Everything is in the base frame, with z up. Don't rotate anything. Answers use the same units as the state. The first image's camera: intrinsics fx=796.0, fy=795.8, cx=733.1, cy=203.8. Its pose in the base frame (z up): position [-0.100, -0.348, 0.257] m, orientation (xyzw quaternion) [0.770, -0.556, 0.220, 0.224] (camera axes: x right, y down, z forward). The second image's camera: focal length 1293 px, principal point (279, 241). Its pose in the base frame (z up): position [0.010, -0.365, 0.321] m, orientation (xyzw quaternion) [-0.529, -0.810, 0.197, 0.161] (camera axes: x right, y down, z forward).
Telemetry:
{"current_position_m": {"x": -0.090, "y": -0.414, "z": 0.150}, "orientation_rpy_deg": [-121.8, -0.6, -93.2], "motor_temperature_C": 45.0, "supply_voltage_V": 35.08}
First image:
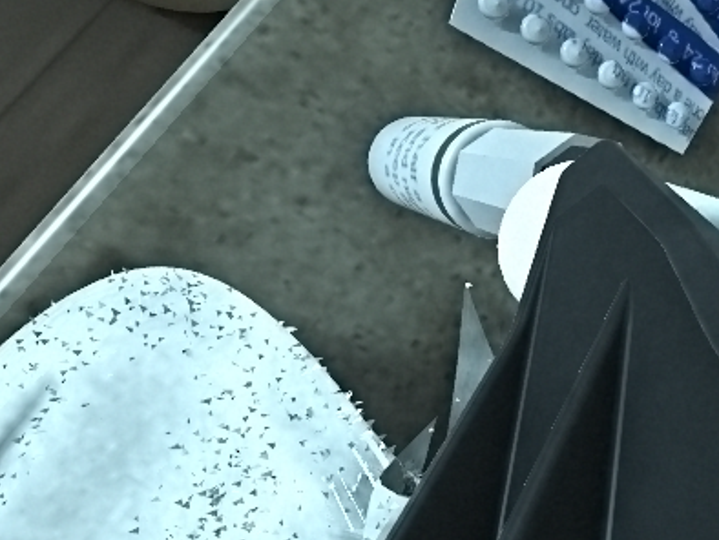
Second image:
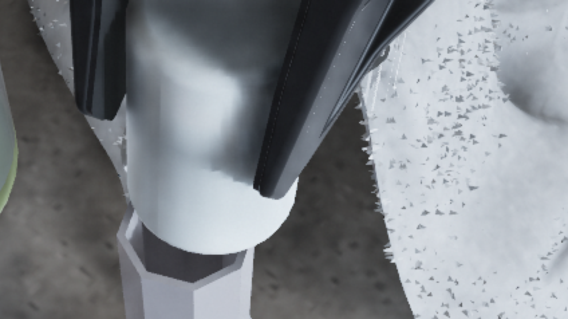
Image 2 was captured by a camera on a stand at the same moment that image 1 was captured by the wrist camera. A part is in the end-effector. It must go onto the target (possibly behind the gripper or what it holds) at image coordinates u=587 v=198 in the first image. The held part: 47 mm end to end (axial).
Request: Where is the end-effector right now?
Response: {"x": -0.090, "y": -0.414, "z": 0.150}

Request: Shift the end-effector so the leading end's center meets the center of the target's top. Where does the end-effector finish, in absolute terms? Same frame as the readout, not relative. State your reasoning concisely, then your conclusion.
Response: Now at {"x": -0.090, "y": -0.414, "z": 0.150}
Move by {"x": 0.008, "y": -0.001, "z": -0.003}
x: -0.090 + 0.008 = -0.082
y: -0.414 - 0.001 = -0.415
z: 0.150 - 0.003 = 0.147
So: {"x": -0.082, "y": -0.415, "z": 0.147}

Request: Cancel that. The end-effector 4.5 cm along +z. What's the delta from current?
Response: {"x": 0.000, "y": 0.000, "z": 0.045}
